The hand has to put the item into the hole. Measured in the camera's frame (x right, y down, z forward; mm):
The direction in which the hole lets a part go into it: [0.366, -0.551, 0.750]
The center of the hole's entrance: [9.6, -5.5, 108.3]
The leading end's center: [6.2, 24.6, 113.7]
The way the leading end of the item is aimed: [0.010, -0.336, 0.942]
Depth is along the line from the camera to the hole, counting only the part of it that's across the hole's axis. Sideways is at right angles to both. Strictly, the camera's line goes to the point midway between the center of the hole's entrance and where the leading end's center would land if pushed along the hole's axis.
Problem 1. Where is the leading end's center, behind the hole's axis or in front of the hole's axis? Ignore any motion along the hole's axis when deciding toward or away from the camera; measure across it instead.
Behind

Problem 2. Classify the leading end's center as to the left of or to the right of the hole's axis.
Right

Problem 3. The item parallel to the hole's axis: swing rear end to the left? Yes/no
Yes

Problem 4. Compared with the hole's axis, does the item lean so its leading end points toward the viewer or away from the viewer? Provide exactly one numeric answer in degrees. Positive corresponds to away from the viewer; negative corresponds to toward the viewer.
23
